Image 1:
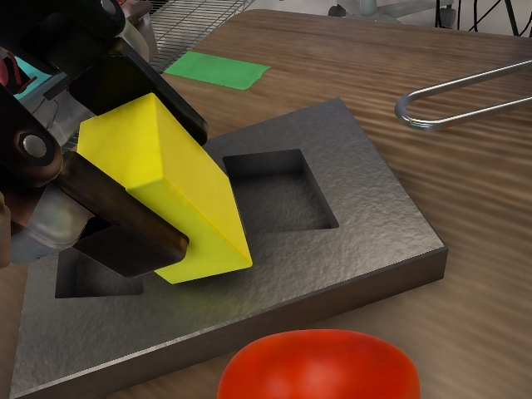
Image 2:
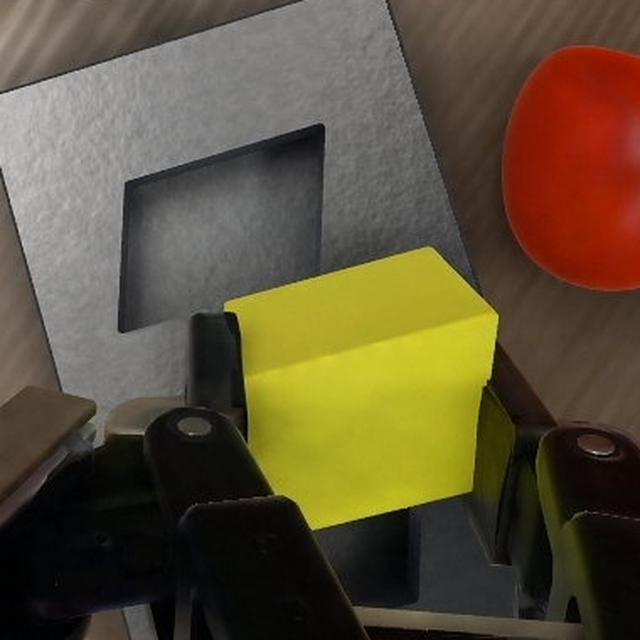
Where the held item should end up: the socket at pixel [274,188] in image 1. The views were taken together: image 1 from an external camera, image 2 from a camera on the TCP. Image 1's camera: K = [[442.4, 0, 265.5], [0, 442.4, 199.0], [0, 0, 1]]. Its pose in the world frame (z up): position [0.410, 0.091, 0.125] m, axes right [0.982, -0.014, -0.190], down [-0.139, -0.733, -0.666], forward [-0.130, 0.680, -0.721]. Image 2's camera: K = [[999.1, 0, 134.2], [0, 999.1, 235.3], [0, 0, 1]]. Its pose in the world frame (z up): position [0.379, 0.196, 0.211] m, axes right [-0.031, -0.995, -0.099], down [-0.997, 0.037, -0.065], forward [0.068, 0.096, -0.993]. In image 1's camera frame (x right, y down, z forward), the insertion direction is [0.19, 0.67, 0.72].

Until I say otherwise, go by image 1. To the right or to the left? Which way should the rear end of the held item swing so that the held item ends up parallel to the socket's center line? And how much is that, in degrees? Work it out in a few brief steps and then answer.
Bottom at [202, 228]
30 mm back along its center line: [140, 170]
If it were straight, that would be at [169, 159]
The difference has a component of 32.5 px to the left
At about 3.74 px/mm, that's 32.5 / 3.74 = 8.7 mm
Its rear end leans asin(8.7 / 30) = 17° that way, so its bottom points to the right
Answer: Right, 17°
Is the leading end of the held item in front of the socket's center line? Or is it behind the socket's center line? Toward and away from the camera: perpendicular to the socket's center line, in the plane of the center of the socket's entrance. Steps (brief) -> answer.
Bottom at [202, 228], socket at [274, 188]
Gap along the axis ≈ 4.9 mm
Pushed straight in, it lands at [206, 237]
Its miss has a component of 23.7 px toward the viewer
Scale that way ≈ 2.17 px/mm
Offset = 23.7 / 2.17 = 10.9 mm
Answer: In front
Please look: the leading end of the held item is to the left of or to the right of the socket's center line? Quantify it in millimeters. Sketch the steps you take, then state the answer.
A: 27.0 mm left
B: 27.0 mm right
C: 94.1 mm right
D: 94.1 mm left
Bottom at [202, 228], socket at [274, 188]
Gap along the axis ≈ 4.9 mm
Pushed straight in, it lands at [206, 237]
Its miss has a component of 80.4 px to the left
Scale that way ≈ 2.98 px/mm
Offset = 80.4 / 2.98 = 27.0 mm
Answer: A
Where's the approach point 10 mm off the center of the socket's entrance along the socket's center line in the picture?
[269, 167]
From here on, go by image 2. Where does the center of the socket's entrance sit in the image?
[220, 228]
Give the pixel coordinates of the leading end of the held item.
[321, 345]
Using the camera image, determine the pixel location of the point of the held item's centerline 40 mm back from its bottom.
[355, 436]
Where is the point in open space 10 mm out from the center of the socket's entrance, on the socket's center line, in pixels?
[220, 224]
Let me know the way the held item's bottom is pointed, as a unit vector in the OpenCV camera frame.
[0.05, -0.23, 0.97]
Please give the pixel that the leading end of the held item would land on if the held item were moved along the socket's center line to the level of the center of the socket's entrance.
[318, 344]
